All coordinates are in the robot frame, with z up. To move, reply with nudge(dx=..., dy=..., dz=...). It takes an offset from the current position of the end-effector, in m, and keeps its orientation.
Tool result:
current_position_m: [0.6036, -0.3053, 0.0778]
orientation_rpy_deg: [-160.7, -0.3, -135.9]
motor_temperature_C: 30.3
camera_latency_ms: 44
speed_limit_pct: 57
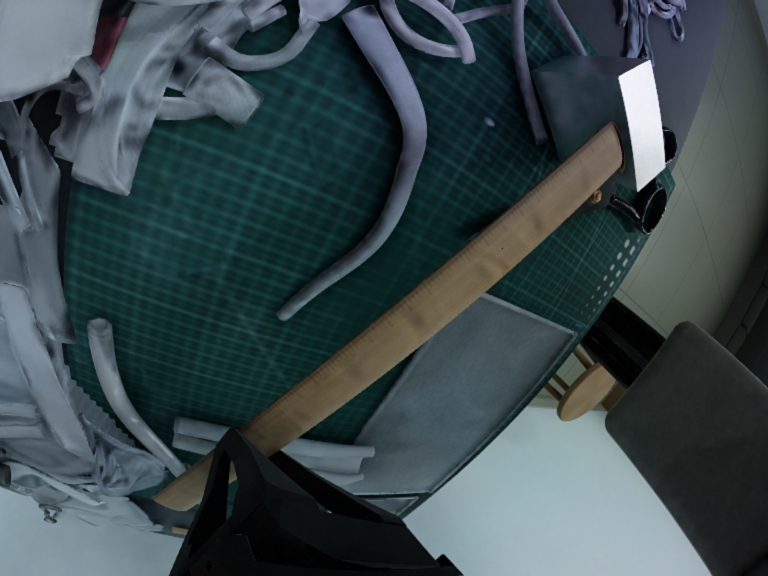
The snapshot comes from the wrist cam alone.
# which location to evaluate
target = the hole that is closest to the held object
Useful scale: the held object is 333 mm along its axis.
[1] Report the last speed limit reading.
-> 57%
